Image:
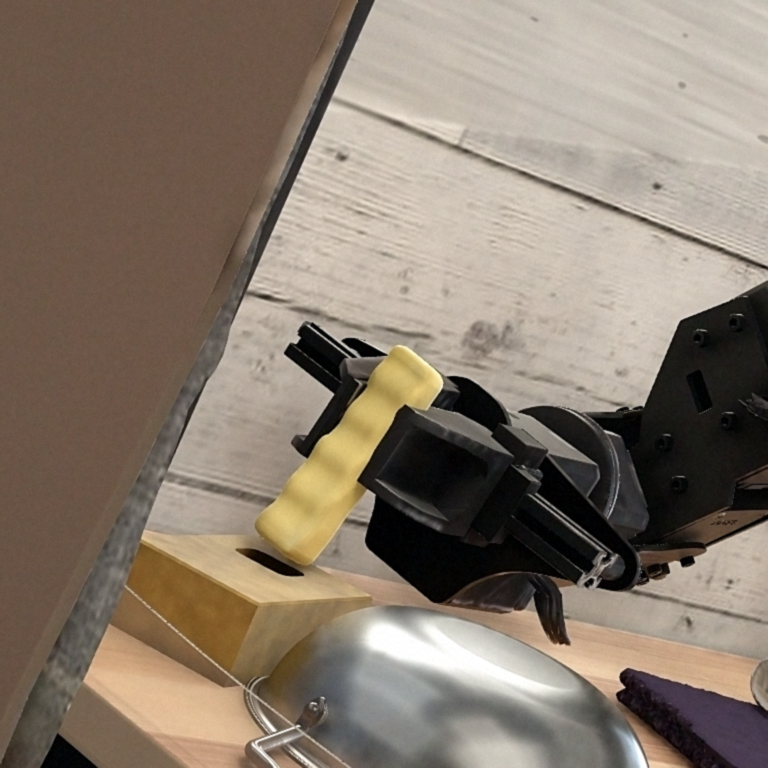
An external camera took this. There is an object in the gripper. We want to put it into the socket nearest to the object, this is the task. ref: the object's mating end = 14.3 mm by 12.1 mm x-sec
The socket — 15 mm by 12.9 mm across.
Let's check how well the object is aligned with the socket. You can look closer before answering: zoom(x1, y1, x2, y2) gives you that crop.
zoom(120, 330, 430, 640)
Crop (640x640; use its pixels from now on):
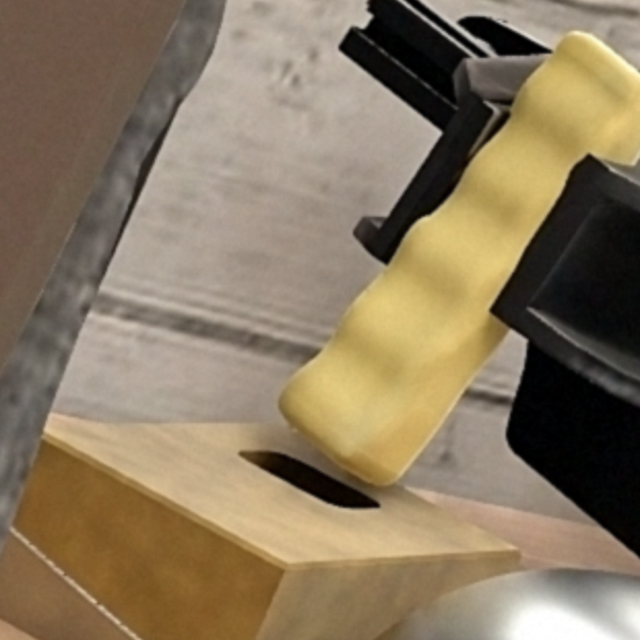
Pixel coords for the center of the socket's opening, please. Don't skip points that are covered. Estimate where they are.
(309, 479)
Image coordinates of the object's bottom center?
(327, 452)
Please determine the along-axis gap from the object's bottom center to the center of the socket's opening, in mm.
3.5 mm
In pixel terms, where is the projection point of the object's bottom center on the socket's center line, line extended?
(321, 451)
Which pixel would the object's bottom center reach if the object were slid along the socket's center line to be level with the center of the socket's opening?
(315, 480)
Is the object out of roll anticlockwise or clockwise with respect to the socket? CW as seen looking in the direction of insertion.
Clockwise
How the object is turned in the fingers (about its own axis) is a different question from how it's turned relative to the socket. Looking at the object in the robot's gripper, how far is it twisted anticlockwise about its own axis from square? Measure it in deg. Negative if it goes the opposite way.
-6
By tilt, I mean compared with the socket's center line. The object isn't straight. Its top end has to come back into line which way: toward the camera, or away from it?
toward
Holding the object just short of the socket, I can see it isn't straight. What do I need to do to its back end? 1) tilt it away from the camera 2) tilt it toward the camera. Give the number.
2
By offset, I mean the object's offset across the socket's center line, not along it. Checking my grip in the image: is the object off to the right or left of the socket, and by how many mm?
Right, 0.6 mm
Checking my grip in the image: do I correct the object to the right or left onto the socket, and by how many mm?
Left, 0.6 mm
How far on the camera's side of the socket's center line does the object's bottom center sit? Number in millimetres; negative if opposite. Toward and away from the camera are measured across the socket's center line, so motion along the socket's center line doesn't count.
-0.7
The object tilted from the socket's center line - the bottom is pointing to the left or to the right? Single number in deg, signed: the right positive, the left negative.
-14
